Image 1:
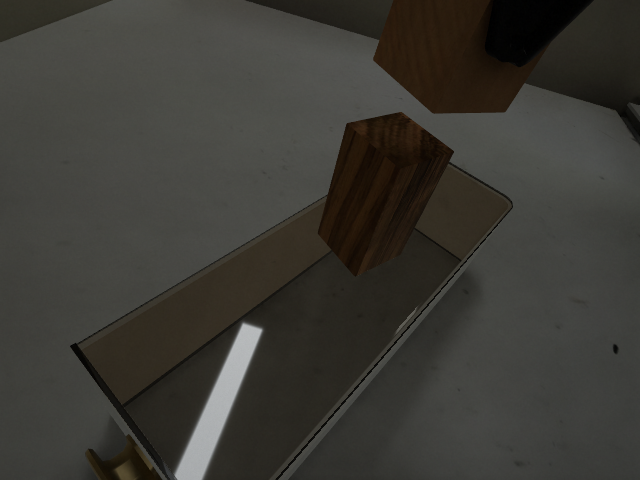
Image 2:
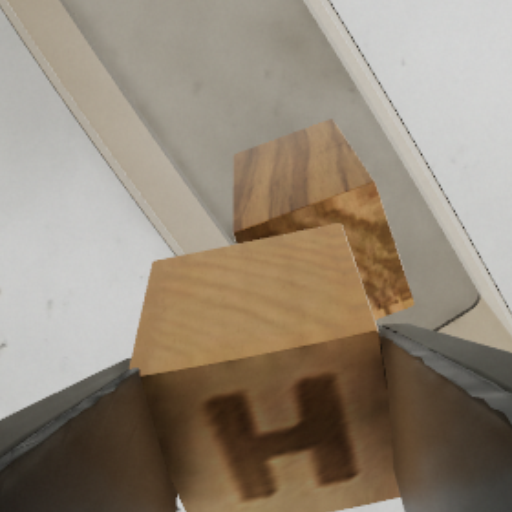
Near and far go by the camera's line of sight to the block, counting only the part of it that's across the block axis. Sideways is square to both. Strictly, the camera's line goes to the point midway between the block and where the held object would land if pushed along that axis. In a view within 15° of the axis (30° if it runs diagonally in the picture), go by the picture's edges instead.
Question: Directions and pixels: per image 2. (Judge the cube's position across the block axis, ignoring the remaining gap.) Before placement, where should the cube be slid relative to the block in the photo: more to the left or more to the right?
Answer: It should be slid more to the right.
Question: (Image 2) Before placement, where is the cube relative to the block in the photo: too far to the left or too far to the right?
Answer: It's too far to the left.
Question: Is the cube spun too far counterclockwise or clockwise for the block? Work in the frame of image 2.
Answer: Clockwise
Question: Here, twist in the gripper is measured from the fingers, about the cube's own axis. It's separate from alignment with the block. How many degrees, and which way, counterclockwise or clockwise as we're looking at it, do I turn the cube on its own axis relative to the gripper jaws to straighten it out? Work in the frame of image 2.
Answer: 6 degrees clockwise
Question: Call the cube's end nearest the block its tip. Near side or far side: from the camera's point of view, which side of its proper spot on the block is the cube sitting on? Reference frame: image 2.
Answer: Near side
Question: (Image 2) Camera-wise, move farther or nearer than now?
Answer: Farther
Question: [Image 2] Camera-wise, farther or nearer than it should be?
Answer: Nearer
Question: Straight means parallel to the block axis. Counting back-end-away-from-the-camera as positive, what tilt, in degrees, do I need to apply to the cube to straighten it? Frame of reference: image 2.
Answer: -4 degrees
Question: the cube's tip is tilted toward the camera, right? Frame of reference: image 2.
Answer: yes
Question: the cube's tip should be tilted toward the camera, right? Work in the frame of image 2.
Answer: no
